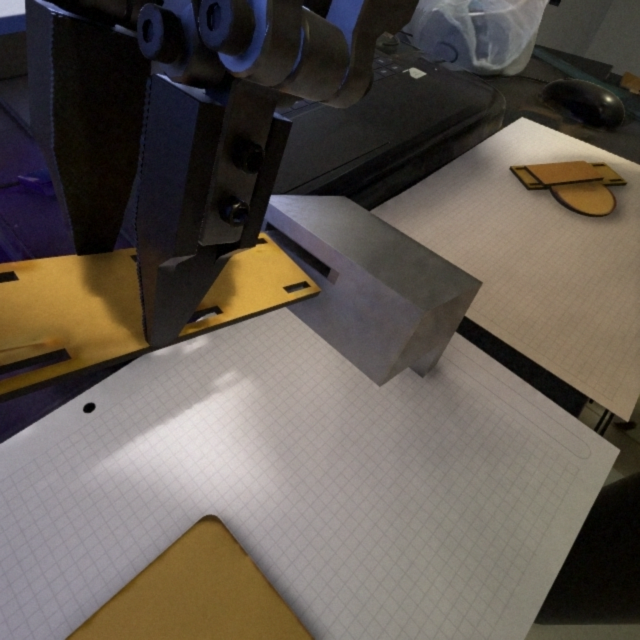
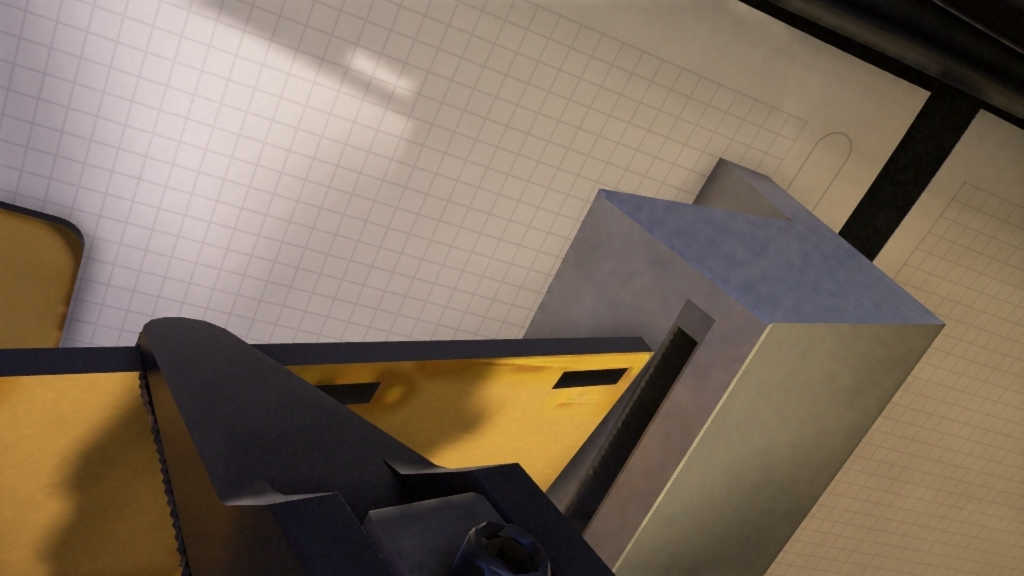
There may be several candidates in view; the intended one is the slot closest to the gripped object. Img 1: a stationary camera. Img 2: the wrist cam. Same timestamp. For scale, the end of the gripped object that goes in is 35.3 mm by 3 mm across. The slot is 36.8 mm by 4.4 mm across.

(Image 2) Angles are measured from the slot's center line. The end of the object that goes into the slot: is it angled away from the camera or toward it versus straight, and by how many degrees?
Toward the camera, 2°
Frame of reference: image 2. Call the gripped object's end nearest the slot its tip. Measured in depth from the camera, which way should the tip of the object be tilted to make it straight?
Away from the camera
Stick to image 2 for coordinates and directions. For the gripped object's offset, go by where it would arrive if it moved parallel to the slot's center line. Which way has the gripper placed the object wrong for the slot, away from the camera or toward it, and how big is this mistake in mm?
Away from the camera, 5.0 mm.
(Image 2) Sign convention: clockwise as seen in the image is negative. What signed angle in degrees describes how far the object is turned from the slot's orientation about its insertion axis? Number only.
-9
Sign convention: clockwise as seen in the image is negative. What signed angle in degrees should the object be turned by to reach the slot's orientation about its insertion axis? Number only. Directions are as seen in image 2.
9
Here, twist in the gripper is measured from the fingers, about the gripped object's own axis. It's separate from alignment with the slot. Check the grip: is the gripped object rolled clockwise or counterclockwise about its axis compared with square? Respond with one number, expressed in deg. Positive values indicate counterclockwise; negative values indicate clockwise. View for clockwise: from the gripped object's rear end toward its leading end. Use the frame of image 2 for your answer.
-9
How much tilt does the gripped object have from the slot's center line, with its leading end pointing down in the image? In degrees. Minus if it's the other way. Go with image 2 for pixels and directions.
0
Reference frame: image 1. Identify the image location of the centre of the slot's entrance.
(296, 248)
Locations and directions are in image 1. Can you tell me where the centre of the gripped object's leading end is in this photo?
(290, 263)
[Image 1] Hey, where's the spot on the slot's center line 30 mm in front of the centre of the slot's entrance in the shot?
(237, 256)
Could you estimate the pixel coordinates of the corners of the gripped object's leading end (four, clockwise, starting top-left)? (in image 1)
(264, 232), (322, 290), (318, 295), (262, 238)
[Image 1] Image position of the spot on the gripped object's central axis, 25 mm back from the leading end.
(243, 273)
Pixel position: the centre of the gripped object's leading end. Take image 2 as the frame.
(584, 427)
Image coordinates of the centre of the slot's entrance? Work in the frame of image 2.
(626, 435)
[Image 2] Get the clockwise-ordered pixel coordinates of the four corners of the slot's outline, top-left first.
(676, 324), (698, 342), (580, 537), (562, 516)
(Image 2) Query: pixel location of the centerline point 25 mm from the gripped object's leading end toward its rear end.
(455, 443)
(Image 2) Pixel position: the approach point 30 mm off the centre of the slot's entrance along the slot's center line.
(476, 455)
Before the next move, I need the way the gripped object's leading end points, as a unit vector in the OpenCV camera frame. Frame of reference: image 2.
[0.72, 0.02, 0.69]
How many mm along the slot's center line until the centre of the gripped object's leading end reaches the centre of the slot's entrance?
3.1 mm
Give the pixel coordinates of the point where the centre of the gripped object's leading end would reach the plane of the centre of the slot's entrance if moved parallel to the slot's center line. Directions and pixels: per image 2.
(598, 426)
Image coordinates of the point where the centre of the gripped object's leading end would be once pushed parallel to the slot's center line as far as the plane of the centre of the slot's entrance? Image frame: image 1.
(296, 262)
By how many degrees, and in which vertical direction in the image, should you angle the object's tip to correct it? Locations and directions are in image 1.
2° down
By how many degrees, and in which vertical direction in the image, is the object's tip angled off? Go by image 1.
2° up
